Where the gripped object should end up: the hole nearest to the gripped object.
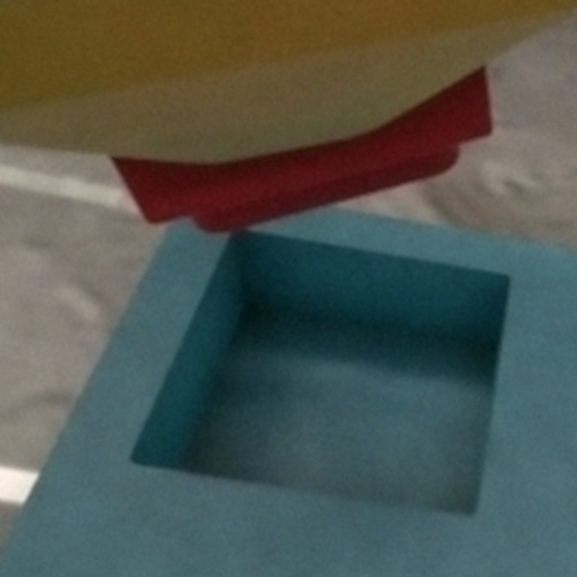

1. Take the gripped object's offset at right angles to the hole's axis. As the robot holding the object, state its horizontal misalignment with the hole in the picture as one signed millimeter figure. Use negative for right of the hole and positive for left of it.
+3 mm
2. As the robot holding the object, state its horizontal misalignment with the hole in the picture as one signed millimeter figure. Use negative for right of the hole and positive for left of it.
+3 mm
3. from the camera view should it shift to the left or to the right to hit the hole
to the right
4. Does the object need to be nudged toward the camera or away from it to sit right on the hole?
Toward it
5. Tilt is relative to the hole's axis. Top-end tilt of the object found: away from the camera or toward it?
The top end is tilted 2.0° toward the camera.
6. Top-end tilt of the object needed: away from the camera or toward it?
The top end needs tilting 2.0° away from the camera.
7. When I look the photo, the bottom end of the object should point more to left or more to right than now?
left
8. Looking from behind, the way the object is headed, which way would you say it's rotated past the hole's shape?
Counterclockwise.
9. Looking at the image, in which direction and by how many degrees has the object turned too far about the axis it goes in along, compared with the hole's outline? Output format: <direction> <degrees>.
counterclockwise 24.2
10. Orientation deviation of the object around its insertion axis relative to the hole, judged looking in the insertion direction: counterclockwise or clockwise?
counterclockwise
